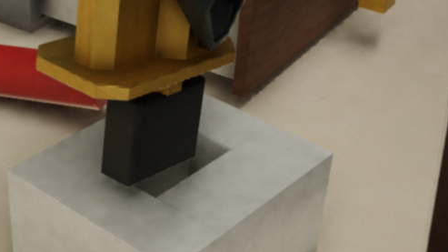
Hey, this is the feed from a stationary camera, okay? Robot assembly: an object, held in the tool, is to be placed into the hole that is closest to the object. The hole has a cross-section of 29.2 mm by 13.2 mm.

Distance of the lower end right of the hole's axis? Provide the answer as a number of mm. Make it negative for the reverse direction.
-6.5
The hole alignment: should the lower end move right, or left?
right
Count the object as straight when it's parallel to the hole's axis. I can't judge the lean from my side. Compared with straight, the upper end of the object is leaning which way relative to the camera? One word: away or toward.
away
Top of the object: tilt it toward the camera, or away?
Toward
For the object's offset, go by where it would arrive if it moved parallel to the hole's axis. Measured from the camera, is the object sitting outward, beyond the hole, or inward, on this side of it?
Inward
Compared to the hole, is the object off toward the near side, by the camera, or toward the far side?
Toward the near side, 8.0 mm.
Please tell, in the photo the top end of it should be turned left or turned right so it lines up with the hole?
left
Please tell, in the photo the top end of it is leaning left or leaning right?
right
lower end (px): (148,166)
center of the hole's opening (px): (174,160)
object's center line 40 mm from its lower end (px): (165,14)
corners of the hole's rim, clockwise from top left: (114,173), (190,128), (230,148), (155,196)
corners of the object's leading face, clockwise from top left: (97,174), (167,144), (196,158), (127,190)
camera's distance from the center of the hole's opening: 23.5 cm
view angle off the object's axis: 61 degrees
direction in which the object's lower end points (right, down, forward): [-0.10, 0.87, 0.48]
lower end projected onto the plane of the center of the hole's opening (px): (148,177)
